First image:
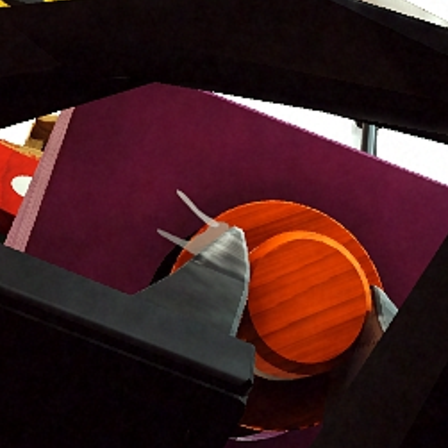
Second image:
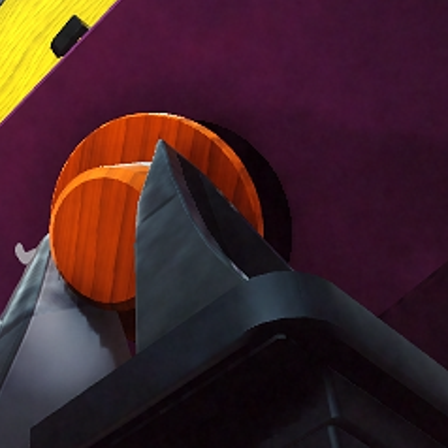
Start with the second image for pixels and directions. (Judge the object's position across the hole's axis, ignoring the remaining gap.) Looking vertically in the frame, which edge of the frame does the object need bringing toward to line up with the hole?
The bottom edge

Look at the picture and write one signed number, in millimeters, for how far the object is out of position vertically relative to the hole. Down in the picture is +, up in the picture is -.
-1.5 mm

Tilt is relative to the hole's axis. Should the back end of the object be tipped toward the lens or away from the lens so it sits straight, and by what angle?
Toward the lens, 5°
